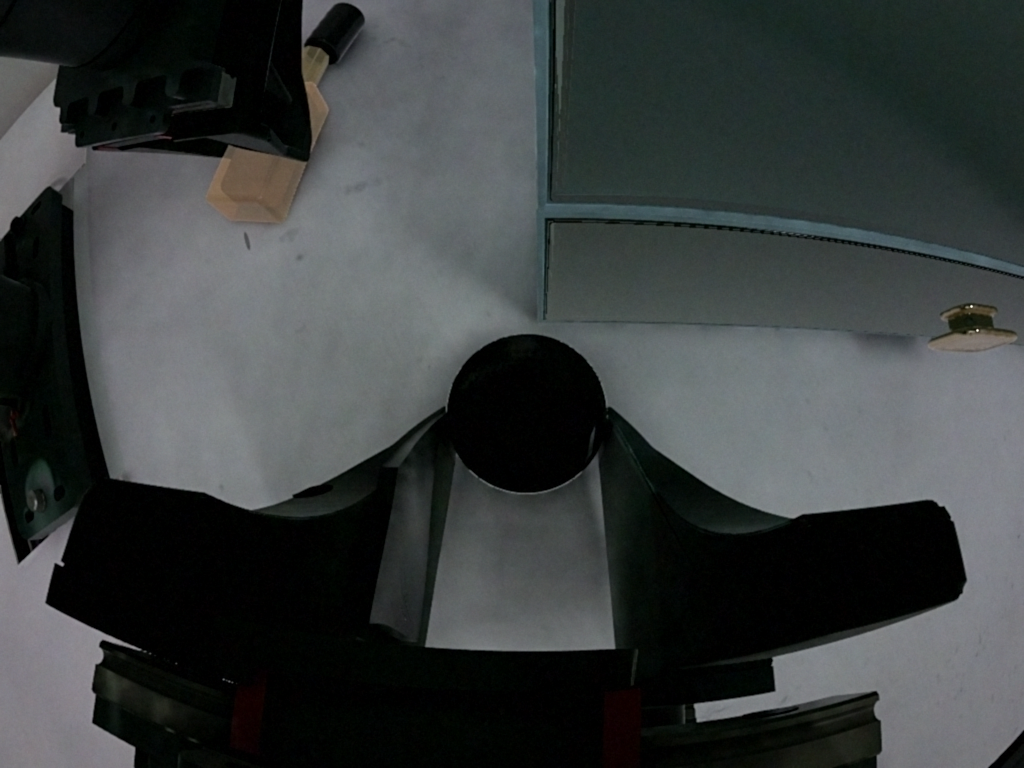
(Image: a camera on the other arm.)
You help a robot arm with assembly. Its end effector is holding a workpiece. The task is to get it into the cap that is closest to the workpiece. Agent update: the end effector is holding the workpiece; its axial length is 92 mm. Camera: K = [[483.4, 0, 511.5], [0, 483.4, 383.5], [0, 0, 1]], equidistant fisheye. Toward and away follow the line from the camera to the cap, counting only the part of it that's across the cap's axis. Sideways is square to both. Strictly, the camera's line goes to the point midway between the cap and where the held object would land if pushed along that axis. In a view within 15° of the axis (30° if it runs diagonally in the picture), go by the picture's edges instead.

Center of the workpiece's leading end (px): (314, 56)
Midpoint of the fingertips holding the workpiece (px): (279, 130)
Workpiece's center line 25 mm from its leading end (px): (295, 92)
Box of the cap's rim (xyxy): [305, 40, 336, 63]
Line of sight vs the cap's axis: 55°
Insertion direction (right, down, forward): [0.30, -0.95, 0.13]
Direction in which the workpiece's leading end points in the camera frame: [0.18, -0.97, 0.14]
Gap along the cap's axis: 4 mm
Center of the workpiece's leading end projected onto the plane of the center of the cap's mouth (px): (317, 51)
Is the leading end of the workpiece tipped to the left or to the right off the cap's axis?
Left
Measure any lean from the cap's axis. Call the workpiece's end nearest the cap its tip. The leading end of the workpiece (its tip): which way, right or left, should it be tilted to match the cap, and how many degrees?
Right, 5°
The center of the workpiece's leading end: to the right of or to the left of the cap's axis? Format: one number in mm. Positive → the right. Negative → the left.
-2
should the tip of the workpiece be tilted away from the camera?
no
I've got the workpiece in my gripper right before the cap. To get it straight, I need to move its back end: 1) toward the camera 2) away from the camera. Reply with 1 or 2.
2
